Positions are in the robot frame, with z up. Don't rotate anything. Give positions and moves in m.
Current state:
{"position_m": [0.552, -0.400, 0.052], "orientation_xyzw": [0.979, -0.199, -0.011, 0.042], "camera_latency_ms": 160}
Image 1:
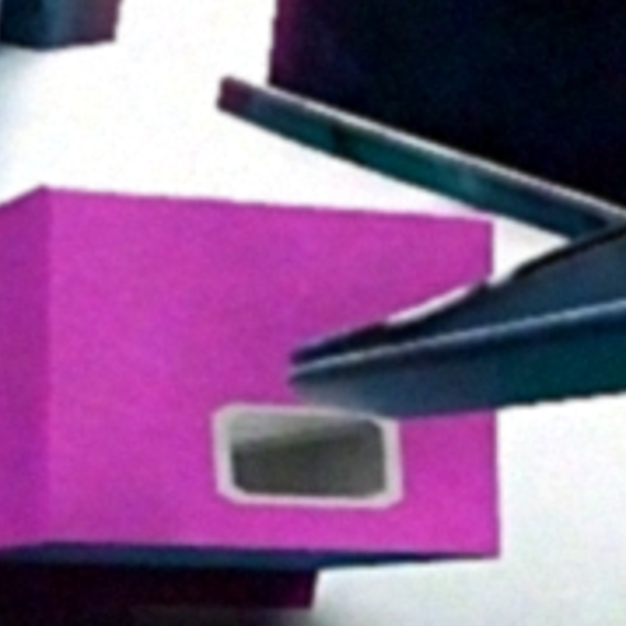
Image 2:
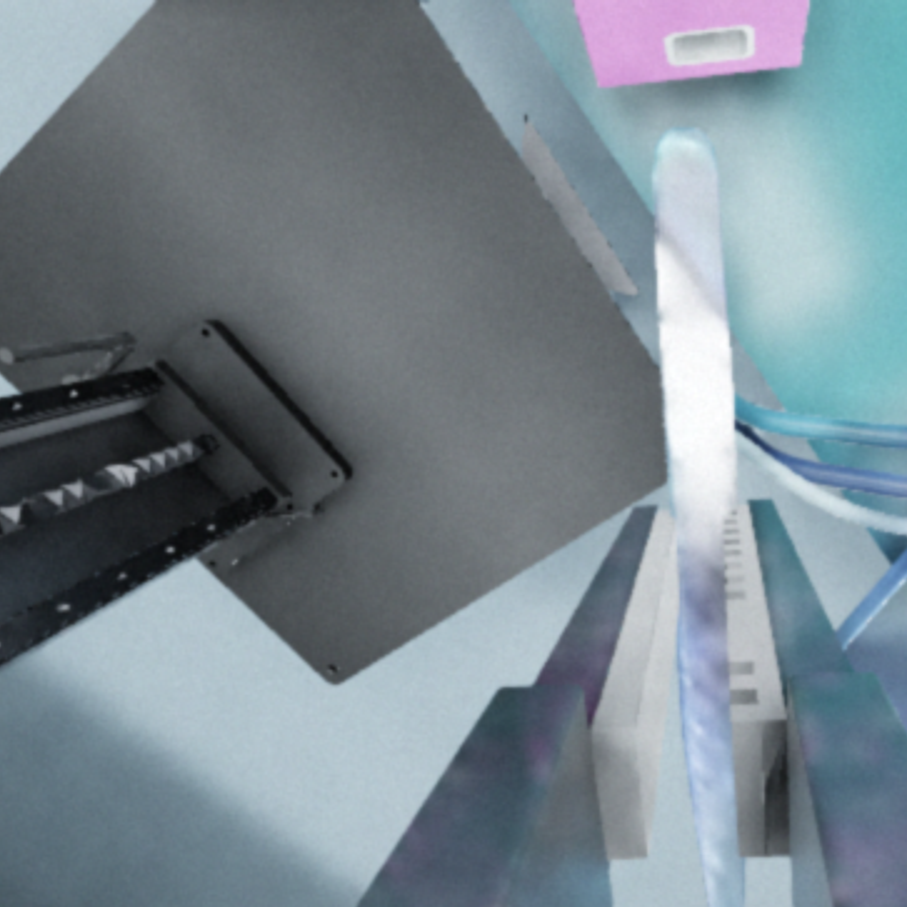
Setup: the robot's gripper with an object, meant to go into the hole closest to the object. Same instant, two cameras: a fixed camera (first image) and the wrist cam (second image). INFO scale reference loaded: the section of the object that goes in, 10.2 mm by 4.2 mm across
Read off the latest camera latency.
160 ms
